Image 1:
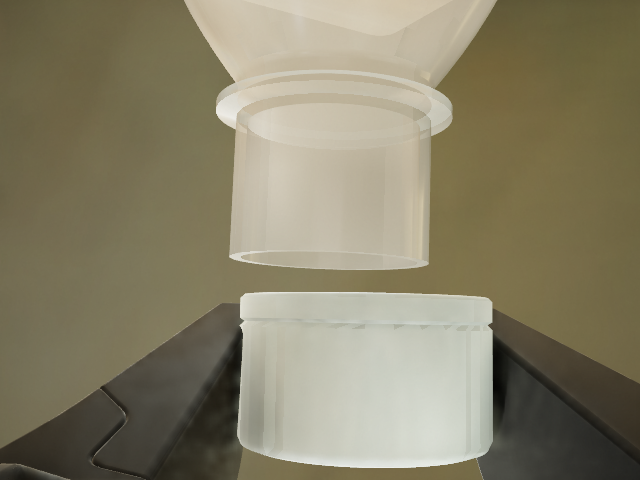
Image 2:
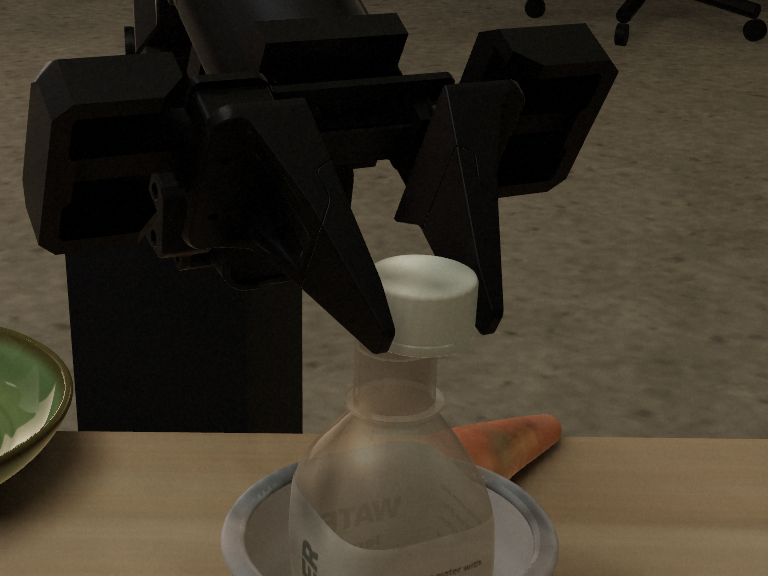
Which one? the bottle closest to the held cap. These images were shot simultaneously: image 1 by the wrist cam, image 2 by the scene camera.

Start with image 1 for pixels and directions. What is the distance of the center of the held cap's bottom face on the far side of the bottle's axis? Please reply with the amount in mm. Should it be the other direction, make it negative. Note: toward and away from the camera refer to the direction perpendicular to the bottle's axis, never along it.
4.8
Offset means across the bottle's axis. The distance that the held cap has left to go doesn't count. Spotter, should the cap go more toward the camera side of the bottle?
Yes
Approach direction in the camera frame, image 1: [0.04, -0.99, 0.12]
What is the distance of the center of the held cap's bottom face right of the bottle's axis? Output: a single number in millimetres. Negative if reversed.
4.8
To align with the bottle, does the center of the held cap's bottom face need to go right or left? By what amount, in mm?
Left, 4.8 mm
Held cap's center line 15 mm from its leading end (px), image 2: (422, 286)
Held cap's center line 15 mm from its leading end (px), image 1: (363, 413)
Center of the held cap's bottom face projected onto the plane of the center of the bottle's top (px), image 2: (418, 345)
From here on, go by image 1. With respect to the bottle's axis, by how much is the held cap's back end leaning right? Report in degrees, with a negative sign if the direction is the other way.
1.1
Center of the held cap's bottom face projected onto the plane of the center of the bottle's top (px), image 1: (366, 266)
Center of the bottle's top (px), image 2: (396, 343)
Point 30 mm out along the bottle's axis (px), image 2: (398, 248)
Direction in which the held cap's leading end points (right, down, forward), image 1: [0.02, -0.99, 0.10]
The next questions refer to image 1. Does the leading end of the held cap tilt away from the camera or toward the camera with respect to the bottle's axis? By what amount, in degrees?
Toward, 1.2 degrees
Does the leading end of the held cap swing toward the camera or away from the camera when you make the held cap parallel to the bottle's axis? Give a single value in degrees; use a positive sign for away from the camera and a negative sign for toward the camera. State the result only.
1.2
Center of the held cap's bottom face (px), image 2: (419, 333)
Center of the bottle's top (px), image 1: (328, 261)
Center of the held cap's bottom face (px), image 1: (365, 296)
